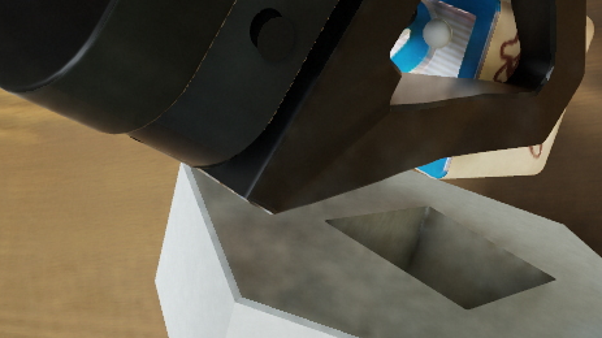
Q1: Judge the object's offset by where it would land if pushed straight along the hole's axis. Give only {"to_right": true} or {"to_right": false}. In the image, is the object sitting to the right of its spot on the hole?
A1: {"to_right": false}
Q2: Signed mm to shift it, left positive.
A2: -8.4 mm
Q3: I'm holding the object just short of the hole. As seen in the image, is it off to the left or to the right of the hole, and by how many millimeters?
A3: To the left, 8.4 mm
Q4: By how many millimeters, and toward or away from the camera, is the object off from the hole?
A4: 9.5 mm away from the camera.
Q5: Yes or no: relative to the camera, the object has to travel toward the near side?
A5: Yes
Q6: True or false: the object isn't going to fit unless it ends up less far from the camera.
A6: True
